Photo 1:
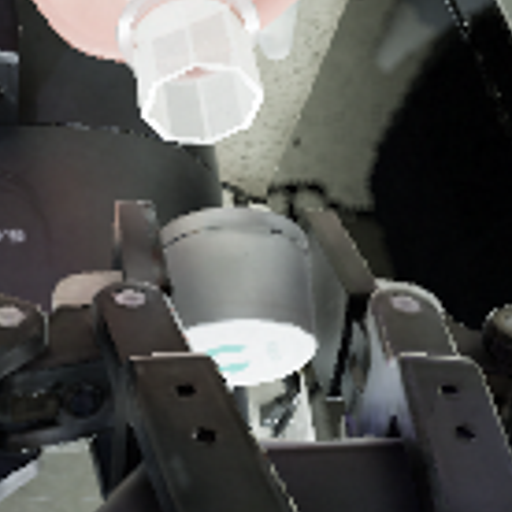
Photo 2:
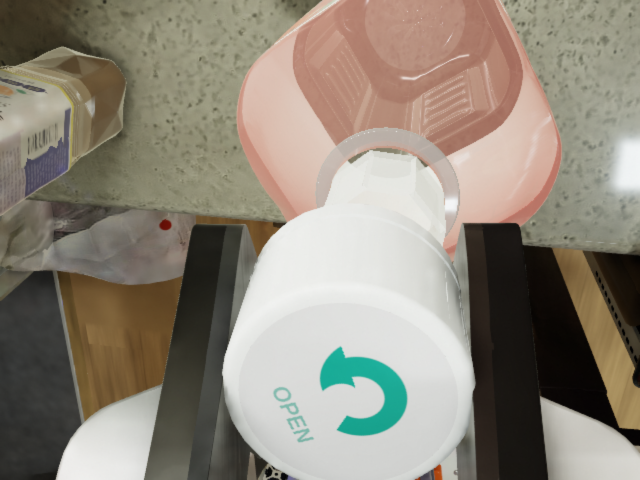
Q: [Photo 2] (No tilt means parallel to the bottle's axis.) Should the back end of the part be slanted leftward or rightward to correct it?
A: It should be slanted leftward.

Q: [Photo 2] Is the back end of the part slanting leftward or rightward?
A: It slants rightward.

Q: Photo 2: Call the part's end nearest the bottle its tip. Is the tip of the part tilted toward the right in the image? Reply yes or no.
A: no

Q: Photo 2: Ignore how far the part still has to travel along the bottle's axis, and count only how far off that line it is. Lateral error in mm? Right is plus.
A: -2.7 mm

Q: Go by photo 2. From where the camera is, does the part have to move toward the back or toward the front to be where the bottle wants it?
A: back

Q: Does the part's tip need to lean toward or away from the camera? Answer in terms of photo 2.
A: It needs to lean toward the camera.

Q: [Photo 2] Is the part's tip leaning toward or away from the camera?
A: It's leaning away from the camera.
